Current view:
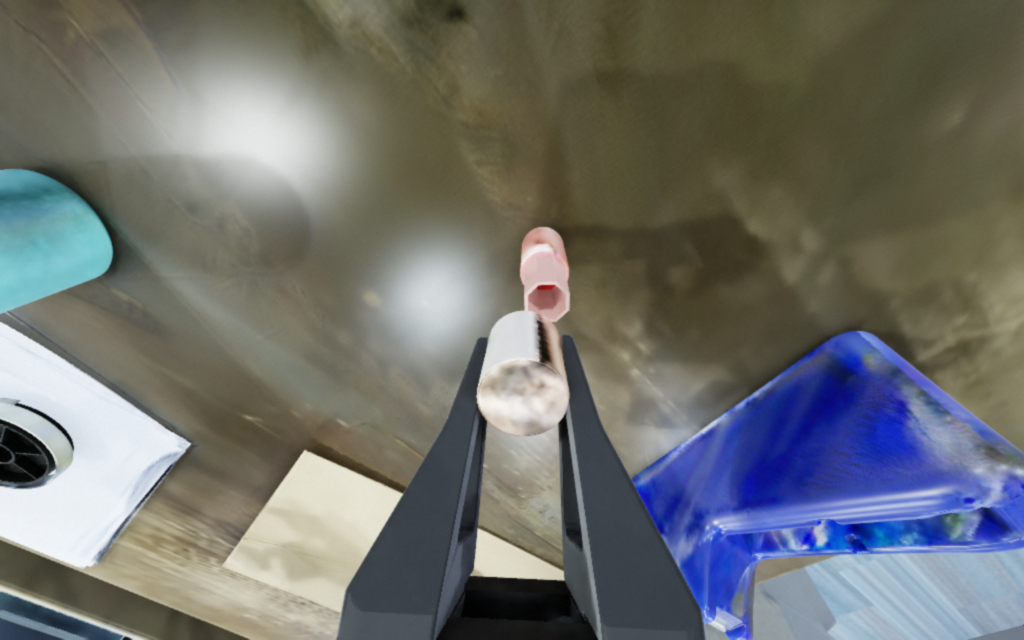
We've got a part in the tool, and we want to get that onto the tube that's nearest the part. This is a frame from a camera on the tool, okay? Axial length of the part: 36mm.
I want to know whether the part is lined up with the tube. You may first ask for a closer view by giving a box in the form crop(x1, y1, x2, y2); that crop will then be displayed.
crop(420, 240, 630, 450)
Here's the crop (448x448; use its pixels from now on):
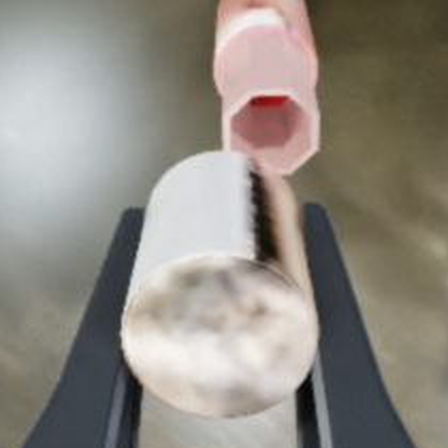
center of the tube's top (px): (270, 133)
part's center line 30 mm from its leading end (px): (220, 317)
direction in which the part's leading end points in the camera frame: [0.04, -0.39, 0.92]
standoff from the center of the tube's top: 3.02 cm
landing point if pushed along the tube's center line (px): (225, 140)
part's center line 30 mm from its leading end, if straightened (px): (218, 336)

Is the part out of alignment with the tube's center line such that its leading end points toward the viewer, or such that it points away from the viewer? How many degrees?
away, 6°

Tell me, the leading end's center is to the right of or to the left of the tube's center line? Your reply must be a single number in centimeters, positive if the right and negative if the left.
-0.92

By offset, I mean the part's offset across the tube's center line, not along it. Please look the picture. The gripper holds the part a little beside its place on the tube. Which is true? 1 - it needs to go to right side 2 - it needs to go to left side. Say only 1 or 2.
1

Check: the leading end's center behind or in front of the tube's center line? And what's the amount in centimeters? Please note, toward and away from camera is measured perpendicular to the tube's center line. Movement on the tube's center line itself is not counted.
behind, 0.14 cm
